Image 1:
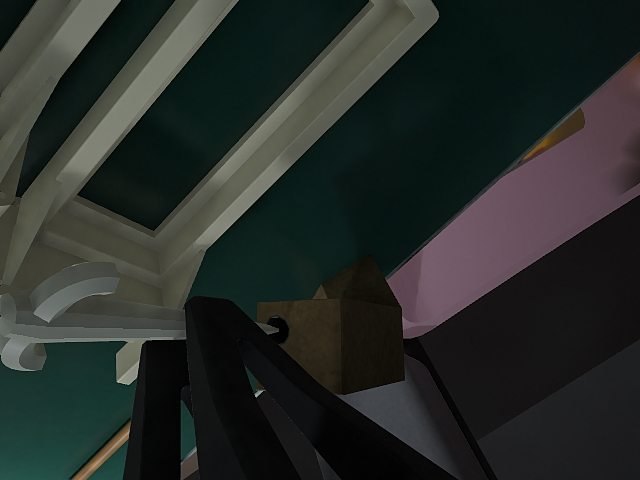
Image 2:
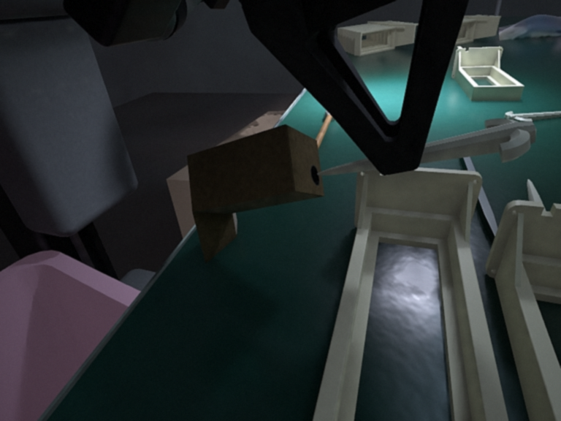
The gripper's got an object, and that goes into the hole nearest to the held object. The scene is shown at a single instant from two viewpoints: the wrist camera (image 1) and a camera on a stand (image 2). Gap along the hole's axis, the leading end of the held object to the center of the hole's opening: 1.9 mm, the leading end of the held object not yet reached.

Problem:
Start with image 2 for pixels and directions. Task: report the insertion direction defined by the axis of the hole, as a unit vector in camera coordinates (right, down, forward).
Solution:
[-0.86, 0.15, 0.49]
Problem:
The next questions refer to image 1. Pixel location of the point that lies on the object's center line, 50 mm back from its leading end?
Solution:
[153, 323]
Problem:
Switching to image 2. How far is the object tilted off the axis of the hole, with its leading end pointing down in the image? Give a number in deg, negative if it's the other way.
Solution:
-1
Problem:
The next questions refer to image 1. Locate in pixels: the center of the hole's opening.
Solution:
[277, 329]
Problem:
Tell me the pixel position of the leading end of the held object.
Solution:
[277, 330]
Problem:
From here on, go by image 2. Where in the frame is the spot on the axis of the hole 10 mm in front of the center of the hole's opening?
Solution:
[335, 171]
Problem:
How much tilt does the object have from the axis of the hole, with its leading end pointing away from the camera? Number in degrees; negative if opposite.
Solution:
-2
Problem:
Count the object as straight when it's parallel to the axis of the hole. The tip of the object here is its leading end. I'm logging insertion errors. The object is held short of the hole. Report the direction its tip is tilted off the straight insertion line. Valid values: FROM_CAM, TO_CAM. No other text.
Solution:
TO_CAM
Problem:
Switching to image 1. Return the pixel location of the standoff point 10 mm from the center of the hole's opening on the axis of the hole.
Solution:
[259, 329]
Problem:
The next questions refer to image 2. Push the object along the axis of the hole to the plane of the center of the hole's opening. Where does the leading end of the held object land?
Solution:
[313, 175]
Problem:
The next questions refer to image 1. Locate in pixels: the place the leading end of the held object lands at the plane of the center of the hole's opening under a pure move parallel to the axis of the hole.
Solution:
[281, 330]
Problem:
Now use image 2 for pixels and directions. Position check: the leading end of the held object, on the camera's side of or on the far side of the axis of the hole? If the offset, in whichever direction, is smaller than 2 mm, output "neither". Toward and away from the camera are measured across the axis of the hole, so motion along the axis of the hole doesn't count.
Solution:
neither
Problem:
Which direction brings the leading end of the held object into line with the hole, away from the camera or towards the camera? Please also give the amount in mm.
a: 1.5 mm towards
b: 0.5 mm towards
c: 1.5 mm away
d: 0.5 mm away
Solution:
c
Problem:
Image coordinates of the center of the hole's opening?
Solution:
[315, 175]
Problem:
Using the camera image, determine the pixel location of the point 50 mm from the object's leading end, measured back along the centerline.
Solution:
[433, 151]
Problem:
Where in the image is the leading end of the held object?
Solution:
[317, 174]
